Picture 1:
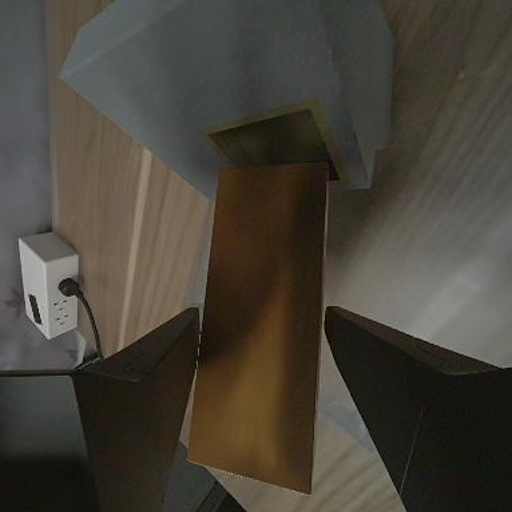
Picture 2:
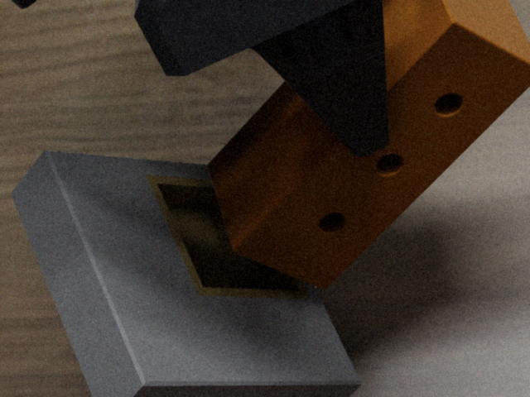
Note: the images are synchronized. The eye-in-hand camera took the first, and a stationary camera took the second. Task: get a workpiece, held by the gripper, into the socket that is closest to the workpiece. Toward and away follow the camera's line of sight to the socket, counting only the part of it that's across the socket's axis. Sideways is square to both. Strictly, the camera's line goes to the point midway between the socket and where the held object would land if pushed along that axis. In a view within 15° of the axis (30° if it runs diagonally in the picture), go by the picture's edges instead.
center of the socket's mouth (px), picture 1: (276, 158)
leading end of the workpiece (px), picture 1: (279, 188)
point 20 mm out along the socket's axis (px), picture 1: (266, 203)
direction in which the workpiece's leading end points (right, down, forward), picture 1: [0.09, -0.98, 0.15]
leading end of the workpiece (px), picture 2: (265, 227)
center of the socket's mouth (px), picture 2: (228, 237)
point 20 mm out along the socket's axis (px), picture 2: (262, 199)
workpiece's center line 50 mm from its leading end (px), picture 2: (364, 124)
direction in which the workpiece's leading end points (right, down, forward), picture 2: [-0.62, 0.65, 0.44]
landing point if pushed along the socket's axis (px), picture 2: (252, 242)
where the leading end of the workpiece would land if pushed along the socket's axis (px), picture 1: (282, 172)

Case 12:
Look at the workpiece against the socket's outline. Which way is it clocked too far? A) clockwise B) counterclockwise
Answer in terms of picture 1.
A

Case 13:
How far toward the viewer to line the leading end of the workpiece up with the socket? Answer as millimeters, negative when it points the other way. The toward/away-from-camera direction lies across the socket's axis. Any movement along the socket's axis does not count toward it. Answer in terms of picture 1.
8.9

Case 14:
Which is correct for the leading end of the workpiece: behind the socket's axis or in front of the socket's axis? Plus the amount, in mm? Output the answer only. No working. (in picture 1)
behind, 8.9 mm

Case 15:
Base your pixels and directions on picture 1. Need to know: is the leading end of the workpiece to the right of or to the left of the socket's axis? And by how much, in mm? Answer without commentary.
right, 3.7 mm

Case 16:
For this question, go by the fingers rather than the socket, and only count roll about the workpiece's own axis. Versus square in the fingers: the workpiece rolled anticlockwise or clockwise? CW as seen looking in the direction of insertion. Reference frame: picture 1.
anticlockwise

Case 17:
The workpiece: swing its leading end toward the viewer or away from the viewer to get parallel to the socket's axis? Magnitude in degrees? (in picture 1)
away, 5°

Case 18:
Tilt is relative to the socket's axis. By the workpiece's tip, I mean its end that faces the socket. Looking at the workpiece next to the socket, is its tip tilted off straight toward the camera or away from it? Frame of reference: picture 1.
Its tip is tilted off toward the camera.

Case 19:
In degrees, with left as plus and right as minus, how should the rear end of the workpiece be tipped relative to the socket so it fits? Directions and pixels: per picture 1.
+7°

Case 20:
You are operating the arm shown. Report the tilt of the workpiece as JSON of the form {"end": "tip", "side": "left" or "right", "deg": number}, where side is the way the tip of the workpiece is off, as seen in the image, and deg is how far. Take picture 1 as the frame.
{"end": "tip", "side": "left", "deg": 7}

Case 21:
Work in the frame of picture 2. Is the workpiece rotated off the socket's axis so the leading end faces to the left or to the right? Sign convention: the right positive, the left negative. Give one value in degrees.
-2

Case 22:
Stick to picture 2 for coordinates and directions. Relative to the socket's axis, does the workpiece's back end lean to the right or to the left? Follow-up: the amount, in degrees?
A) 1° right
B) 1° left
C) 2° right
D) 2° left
C
